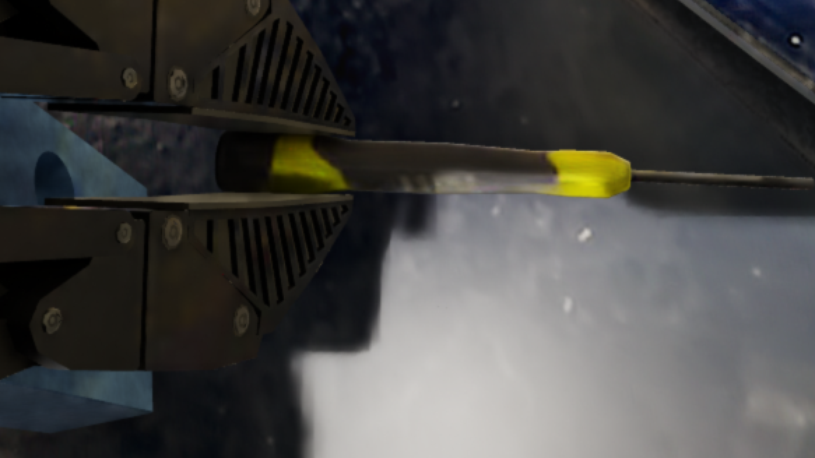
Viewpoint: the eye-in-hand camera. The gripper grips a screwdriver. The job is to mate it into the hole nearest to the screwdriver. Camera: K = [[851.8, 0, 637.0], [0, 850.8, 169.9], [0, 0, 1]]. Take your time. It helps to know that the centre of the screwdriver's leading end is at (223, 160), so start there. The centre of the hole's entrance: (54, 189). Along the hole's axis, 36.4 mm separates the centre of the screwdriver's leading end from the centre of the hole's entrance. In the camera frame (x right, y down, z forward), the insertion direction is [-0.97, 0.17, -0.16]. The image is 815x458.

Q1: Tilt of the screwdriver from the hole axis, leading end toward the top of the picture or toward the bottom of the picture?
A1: Up
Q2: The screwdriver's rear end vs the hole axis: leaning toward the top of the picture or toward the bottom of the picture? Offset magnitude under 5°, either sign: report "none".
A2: Down
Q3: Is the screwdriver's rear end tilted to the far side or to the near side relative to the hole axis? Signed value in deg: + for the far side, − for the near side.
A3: -1
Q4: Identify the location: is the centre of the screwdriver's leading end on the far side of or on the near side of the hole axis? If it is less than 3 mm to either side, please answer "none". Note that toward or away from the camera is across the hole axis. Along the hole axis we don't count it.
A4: none
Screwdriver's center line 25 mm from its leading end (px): (336, 165)
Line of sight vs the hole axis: 65°
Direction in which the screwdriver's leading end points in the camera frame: [-0.99, -0.04, -0.16]
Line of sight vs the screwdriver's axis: 73°
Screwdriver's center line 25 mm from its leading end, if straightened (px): (335, 143)
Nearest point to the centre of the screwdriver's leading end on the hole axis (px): (224, 162)
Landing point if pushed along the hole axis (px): (53, 187)
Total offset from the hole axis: 0.5 mm
